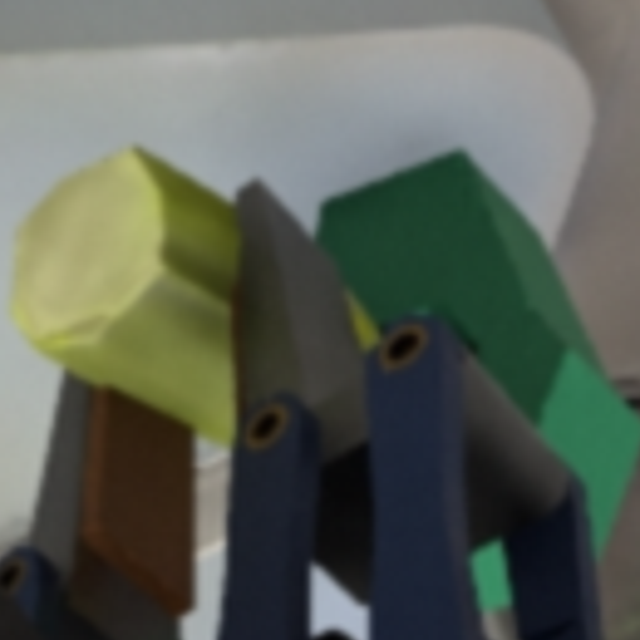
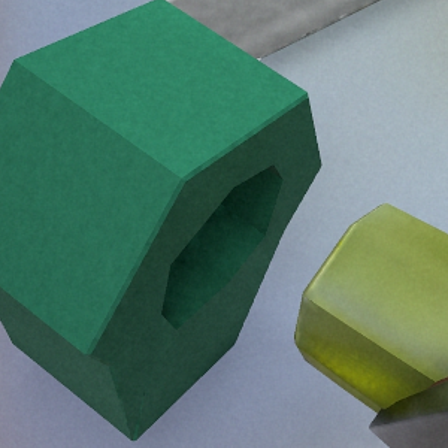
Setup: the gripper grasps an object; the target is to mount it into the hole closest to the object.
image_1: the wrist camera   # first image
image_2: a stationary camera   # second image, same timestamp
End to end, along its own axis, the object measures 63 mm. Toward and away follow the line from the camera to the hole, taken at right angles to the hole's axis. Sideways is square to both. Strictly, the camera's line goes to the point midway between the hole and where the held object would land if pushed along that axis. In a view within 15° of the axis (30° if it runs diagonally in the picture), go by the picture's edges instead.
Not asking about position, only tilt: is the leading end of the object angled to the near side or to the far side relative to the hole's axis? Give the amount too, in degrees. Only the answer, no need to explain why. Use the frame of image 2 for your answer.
far side, 6°
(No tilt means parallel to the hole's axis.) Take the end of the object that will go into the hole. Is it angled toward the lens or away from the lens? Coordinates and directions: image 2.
Away from the lens
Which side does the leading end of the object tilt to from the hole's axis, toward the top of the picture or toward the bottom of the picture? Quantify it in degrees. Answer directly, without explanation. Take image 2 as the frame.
down, 2°
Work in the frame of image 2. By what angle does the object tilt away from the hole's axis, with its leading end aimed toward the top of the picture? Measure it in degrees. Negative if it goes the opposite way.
-2
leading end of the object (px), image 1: [313, 383]
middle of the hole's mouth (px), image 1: [401, 396]
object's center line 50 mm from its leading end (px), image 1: [140, 275]
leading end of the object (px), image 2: [341, 275]
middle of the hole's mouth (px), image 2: [225, 244]
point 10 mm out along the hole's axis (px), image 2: [267, 275]
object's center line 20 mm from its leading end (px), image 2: [435, 335]
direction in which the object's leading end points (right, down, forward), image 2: [-0.83, -0.47, 0.31]
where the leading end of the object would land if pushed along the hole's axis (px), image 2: [248, 210]
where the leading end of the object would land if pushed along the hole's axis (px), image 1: [377, 430]
